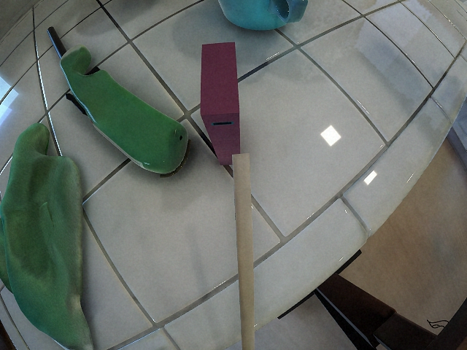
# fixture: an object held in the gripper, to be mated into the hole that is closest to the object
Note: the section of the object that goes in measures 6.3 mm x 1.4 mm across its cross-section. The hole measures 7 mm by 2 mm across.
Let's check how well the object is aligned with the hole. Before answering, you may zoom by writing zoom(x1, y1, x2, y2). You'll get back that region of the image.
zoom(170, 100, 320, 250)
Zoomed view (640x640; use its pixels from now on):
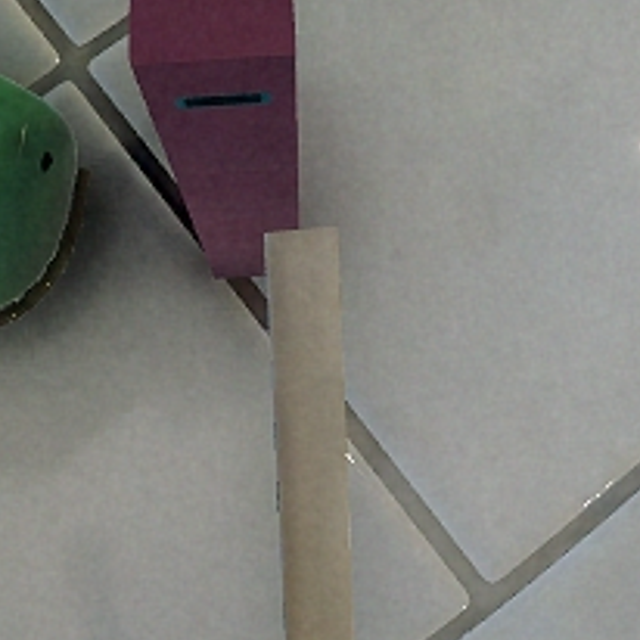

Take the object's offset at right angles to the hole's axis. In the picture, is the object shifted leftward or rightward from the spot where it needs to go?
It's shifted rightward.

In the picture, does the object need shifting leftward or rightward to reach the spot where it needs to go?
It needs shifting leftward.

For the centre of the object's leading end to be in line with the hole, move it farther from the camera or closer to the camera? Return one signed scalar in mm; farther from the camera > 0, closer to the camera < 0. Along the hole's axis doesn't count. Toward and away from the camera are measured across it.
-0.3

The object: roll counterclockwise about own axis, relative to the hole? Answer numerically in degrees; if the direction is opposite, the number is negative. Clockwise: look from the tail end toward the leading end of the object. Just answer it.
0

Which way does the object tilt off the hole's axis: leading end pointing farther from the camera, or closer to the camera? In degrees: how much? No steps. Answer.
Closer, 16°

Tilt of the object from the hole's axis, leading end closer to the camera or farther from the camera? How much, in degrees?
Closer, 16°

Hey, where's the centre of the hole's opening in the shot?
[223, 100]

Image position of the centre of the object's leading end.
[300, 228]

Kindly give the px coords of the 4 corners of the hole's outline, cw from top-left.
[182, 98], [261, 93], [262, 102], [185, 107]

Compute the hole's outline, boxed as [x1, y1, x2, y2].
[182, 93, 262, 107]

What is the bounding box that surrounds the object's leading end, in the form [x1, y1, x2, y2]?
[263, 226, 337, 230]

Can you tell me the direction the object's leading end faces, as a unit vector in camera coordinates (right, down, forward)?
[-0.05, -1.00, -0.08]

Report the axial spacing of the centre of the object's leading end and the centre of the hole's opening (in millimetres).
12.2 mm

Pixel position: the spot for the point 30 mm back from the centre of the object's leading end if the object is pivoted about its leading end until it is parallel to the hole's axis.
[318, 585]

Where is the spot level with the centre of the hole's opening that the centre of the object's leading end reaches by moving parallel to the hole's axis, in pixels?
[293, 98]
